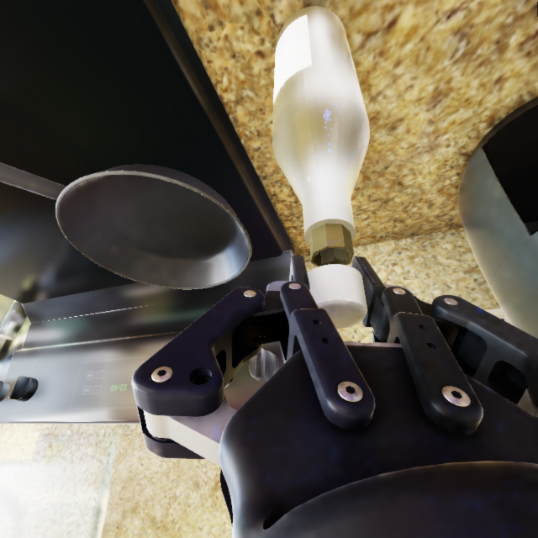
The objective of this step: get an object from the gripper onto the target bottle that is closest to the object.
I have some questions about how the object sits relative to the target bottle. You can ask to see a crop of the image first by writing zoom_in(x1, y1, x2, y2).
zoom_in(270, 190, 430, 350)
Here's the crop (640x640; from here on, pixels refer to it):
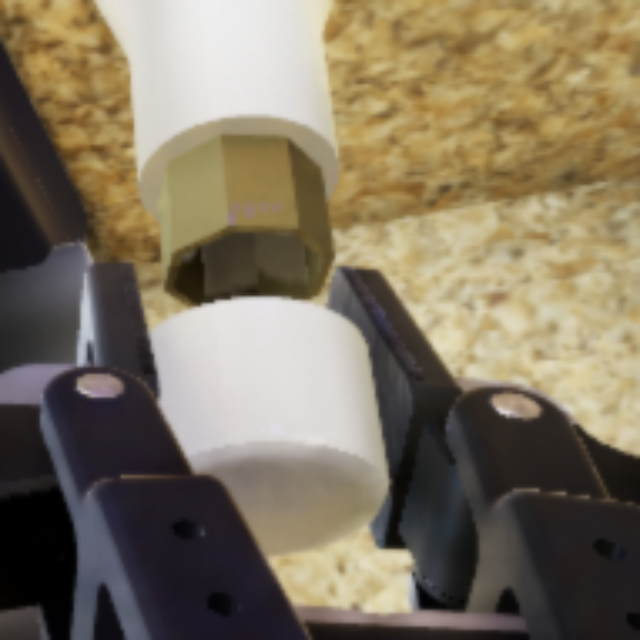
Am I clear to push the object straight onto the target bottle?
No. Swing the object's tail end 4° away from the camera, pivoting on its leading end. Shift the object 2 mm right and 12 mm away from the camera. Then guide it straight on.
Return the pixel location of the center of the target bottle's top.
[247, 274]
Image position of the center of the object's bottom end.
[245, 369]
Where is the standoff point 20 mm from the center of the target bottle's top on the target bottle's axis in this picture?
[259, 394]
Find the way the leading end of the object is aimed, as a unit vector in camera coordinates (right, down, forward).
[0.03, -0.80, 0.59]
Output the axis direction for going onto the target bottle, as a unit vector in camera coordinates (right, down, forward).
[0.03, -0.84, 0.53]
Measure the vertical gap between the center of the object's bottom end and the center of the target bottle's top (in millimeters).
23 mm
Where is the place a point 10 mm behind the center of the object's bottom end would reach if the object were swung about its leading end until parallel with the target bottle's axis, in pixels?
[252, 439]
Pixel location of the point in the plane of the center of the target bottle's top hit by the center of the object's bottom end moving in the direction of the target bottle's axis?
[231, 227]
